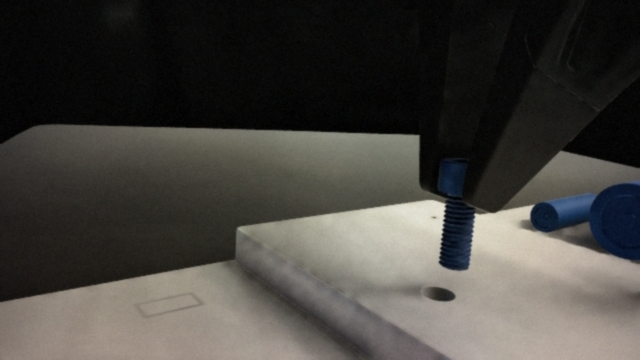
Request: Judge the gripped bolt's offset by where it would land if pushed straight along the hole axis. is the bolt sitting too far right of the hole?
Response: yes
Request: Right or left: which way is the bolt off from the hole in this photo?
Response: It's off to the right.
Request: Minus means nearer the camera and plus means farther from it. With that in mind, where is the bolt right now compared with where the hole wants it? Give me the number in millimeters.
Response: +2 mm
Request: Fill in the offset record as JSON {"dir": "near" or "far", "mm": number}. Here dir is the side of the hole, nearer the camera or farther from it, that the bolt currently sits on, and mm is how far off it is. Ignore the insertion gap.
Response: {"dir": "far", "mm": 2}
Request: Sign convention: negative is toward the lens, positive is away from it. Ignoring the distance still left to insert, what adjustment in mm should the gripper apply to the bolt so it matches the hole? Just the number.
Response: -2
